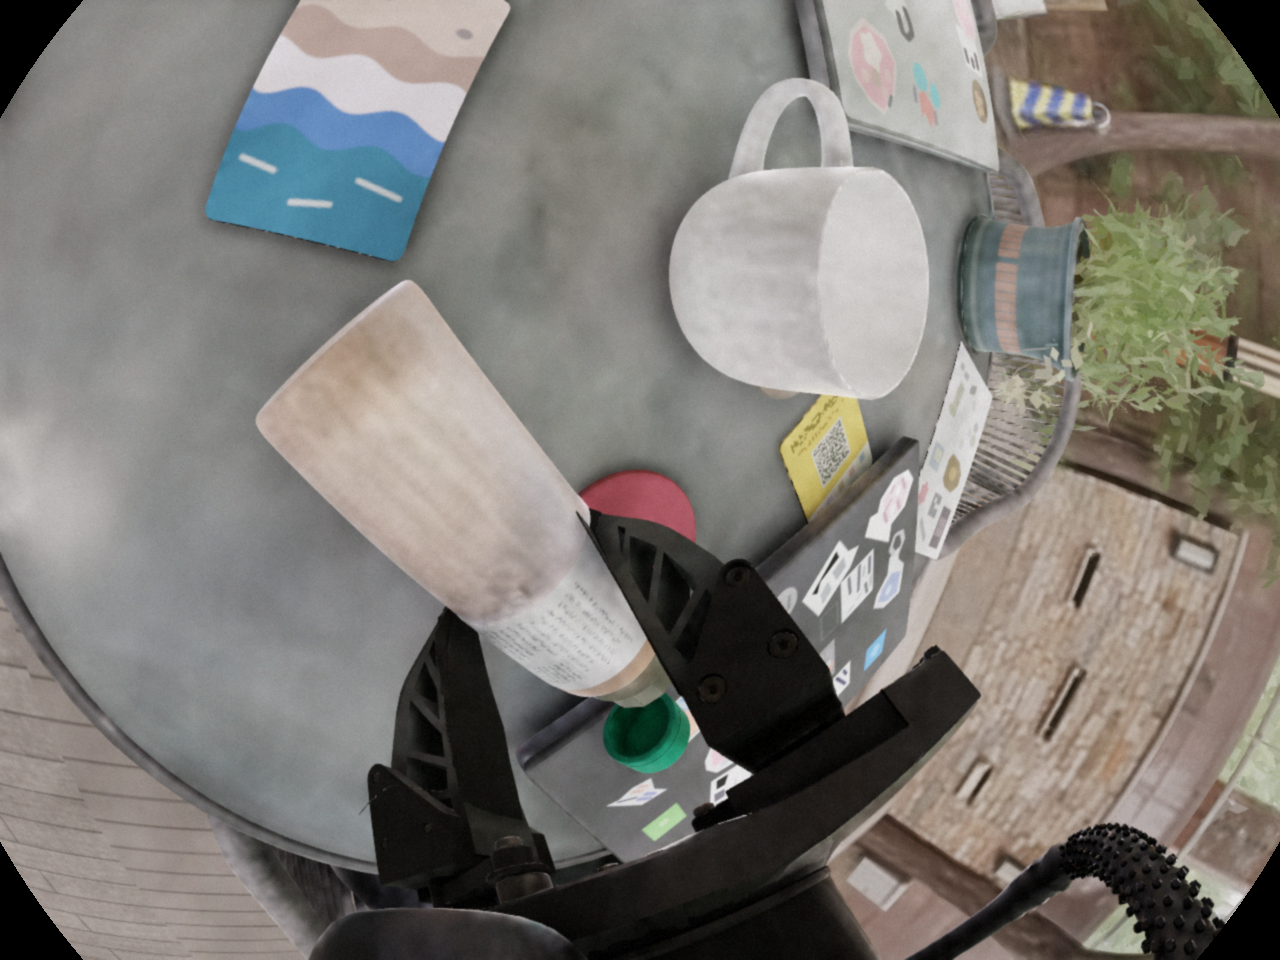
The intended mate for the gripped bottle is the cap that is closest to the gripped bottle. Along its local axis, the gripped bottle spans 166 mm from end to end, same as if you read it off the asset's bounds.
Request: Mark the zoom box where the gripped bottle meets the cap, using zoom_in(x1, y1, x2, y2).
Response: zoom_in(450, 370, 850, 770)
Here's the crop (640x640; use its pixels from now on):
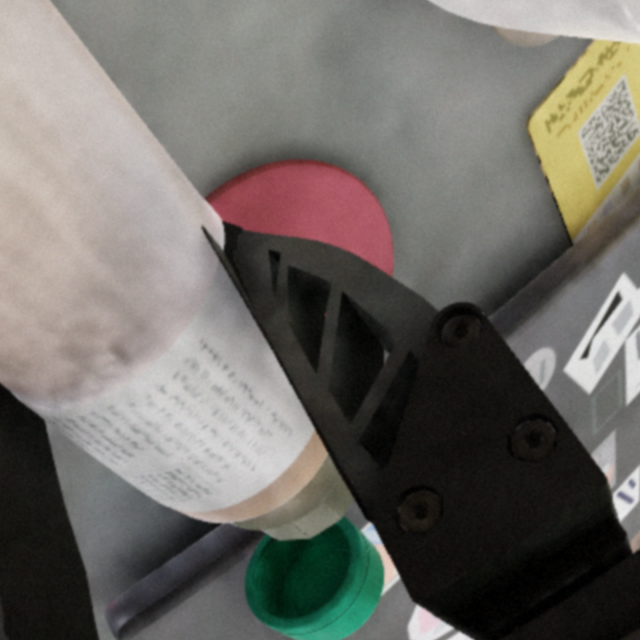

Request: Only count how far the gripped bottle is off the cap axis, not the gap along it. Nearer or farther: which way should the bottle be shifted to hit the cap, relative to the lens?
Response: Farther

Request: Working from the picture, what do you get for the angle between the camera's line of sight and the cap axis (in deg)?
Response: 41 deg

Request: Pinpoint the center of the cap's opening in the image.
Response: (300, 566)

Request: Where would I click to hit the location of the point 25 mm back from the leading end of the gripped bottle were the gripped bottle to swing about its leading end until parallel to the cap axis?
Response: (248, 430)

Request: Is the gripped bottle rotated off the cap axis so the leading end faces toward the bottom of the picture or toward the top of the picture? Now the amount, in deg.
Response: Up, 1 deg

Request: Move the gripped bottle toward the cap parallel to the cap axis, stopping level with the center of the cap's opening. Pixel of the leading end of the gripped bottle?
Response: (364, 534)

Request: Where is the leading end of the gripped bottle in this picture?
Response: (302, 479)

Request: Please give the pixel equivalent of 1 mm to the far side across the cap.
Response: 2.5

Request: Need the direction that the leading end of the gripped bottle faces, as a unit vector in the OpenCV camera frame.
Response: [0.46, 0.67, 0.58]

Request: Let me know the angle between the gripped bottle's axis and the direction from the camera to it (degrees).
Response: 38 deg

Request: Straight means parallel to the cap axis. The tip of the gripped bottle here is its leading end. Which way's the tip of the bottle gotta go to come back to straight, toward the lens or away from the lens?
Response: Toward

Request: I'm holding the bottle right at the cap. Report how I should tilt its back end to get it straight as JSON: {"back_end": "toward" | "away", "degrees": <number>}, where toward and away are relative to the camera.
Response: {"back_end": "away", "degrees": 7}

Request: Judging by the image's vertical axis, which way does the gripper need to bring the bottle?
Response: Down

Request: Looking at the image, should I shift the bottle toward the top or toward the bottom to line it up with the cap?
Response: Shift it toward the bottom of the image.

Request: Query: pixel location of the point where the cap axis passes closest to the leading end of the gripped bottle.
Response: (232, 516)

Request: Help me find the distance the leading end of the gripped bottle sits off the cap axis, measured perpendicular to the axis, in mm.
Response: 22.3 mm
